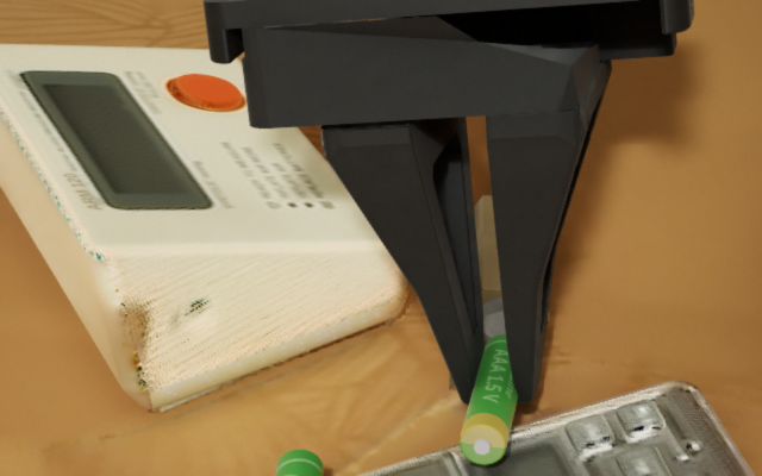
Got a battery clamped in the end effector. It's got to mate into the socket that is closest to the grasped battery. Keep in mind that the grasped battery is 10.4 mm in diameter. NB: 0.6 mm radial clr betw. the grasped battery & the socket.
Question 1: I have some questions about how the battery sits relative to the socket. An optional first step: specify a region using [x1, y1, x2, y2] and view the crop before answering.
[390, 226, 640, 476]
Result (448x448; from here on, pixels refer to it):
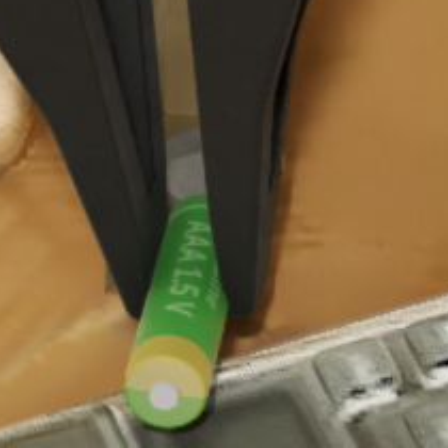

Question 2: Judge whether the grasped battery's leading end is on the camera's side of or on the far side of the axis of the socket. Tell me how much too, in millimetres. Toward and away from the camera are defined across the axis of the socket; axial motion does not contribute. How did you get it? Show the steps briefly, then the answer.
Leading end at (206, 226), socket at (203, 170)
Gap along the axis ≈ 7.6 mm
Pushed straight in, it lands at (206, 191)
Its miss has a component of 21.2 px away from the camera
Scale that way ≈ 6.0 px/mm
Offset = 21.2 / 6.0 = 3.5 mm
So: Far side, 3.5 mm

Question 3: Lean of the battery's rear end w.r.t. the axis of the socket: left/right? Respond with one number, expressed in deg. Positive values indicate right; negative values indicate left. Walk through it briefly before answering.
Leading end at (206, 226)
30 mm back along its center line: (178, 339)
If it were straight, that would be at (208, 374)
The difference has a component of 29.9 px left
At about 8.01 px/mm, that's 29.9 / 8.01 = 3.7 mm
Its rear end leans asin(3.7 / 30) = 7° that way, so its leading end points right
So: -7

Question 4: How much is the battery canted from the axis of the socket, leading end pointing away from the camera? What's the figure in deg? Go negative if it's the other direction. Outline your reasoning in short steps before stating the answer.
If it were straight, the battery would be seen about 38° from end-on
It's seen about 29° from end-on
Its rear end leans 38 - 29 = 9° towards the camera, so its leading end points away from the camera
So: 9
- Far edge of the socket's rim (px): (204, 205)
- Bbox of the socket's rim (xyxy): [159, 135, 247, 205]
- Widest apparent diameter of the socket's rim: 88 px
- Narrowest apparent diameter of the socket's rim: 70 px
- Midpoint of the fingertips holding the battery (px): (198, 303)
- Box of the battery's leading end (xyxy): [167, 191, 246, 261]
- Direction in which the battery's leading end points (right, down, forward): [0.17, -0.42, 0.89]
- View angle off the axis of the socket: 37 deg
